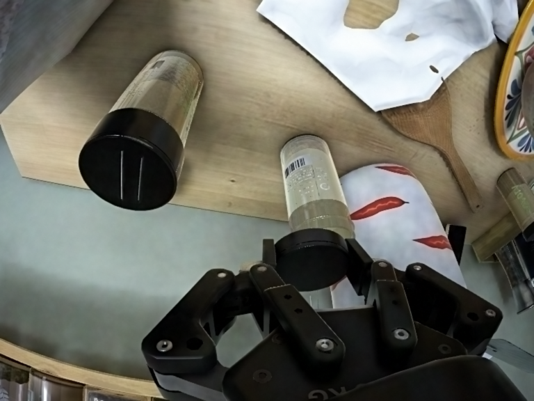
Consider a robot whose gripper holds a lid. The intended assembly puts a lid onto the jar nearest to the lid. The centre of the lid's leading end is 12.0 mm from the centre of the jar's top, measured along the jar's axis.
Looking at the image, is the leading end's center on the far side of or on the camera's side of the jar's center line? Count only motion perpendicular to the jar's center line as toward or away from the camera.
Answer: camera's side

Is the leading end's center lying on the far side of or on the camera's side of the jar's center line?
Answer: camera's side

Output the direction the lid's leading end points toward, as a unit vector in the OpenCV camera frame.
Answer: [-0.02, -0.63, 0.77]

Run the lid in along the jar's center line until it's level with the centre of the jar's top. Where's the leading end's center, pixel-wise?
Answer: (306, 239)

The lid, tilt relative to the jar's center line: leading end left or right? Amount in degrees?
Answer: 0.8° left

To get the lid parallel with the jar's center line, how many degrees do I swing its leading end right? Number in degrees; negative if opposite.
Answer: 0.8

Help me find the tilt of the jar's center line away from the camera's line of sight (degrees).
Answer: 62.4

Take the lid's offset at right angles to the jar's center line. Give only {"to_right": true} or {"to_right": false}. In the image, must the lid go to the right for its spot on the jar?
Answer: {"to_right": true}

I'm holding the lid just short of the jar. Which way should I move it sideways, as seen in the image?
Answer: Right.

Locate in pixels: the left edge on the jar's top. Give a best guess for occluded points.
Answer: (292, 249)

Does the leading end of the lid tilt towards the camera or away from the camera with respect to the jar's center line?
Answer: away

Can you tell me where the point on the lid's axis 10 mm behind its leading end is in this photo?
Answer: (310, 267)

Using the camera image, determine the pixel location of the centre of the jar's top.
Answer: (324, 243)

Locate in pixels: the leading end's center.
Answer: (308, 255)
